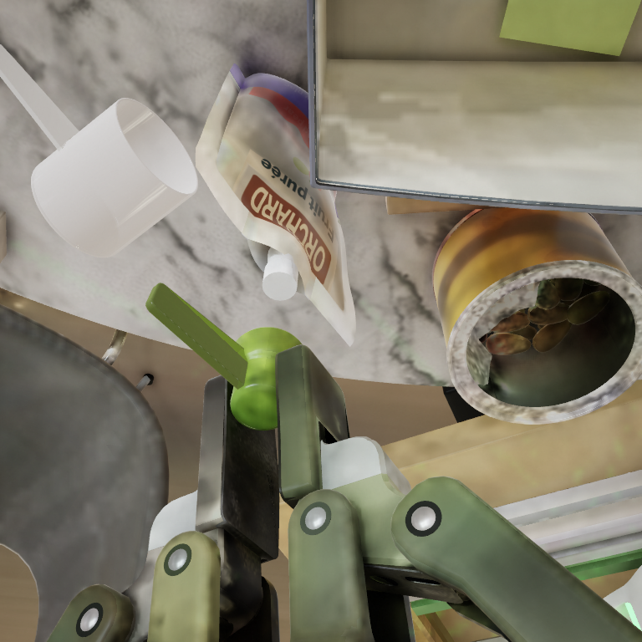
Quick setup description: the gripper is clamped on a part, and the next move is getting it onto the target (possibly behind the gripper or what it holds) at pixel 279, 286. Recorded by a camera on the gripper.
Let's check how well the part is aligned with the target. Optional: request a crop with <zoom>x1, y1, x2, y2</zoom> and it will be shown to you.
<zoom>100, 190, 370, 460</zoom>
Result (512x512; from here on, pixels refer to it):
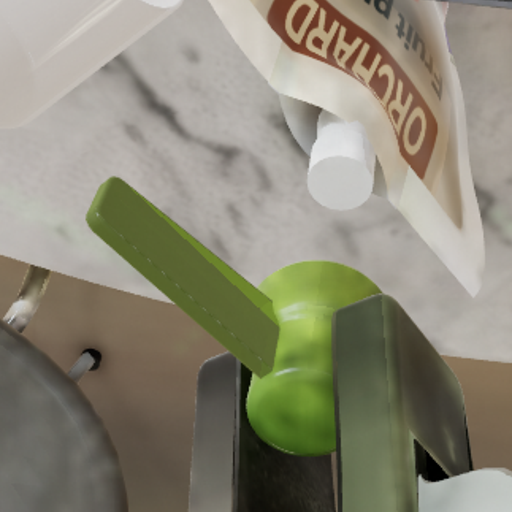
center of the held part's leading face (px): (322,310)
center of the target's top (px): (339,183)
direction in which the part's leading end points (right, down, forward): [0.02, -0.54, 0.84]
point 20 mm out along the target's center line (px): (331,266)
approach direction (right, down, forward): [0.01, -0.61, 0.80]
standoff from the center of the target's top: 34 mm
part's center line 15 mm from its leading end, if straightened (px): (313,394)
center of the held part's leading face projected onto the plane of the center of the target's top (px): (338,161)
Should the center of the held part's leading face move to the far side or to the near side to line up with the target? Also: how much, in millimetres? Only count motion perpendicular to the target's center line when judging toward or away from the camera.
4 mm to the far side
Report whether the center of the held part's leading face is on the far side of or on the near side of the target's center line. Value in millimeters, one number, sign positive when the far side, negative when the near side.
-4
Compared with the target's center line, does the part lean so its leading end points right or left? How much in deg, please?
1.3° right
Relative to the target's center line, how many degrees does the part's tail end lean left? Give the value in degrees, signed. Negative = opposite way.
1.3
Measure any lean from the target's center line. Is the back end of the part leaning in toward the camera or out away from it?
toward
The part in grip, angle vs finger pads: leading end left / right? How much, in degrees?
0.4° left
